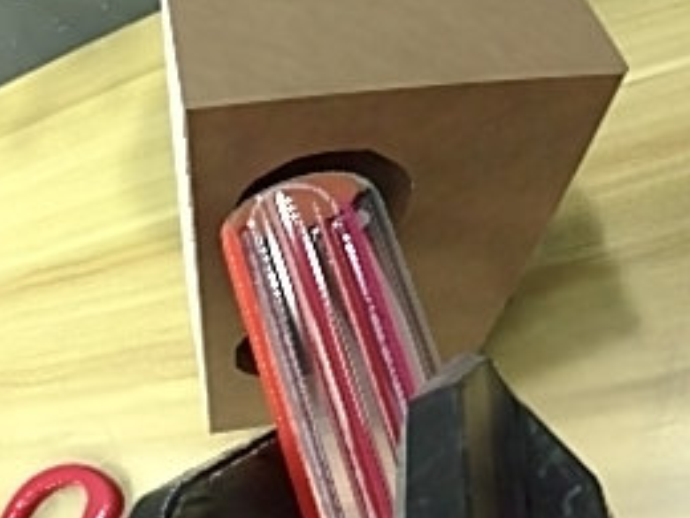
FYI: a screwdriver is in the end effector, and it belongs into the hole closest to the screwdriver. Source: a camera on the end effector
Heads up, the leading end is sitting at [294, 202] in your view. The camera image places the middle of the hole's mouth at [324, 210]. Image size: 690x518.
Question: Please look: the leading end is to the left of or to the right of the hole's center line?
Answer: left

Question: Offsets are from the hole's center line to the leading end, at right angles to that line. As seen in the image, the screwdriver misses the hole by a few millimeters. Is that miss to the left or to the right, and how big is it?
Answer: To the left, 3.7 mm

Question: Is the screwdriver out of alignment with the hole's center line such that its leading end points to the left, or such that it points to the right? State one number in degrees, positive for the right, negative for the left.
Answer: -4

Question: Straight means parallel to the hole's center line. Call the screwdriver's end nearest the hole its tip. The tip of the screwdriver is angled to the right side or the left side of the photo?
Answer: It is angled to the left side.

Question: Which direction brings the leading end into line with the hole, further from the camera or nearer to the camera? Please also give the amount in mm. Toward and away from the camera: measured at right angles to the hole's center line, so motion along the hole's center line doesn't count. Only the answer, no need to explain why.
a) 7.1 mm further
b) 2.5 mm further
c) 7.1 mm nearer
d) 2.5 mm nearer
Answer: a

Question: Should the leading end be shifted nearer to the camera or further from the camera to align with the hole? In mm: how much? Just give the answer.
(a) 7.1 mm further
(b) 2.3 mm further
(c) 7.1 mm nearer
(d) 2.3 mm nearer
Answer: a

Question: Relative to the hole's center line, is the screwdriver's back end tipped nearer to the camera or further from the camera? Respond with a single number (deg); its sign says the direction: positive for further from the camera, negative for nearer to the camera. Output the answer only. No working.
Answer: 14
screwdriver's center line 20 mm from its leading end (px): [341, 341]
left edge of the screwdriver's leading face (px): [220, 227]
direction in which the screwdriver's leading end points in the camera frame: [-0.28, -0.90, 0.33]
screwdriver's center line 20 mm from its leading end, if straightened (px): [325, 333]
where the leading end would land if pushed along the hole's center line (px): [291, 188]
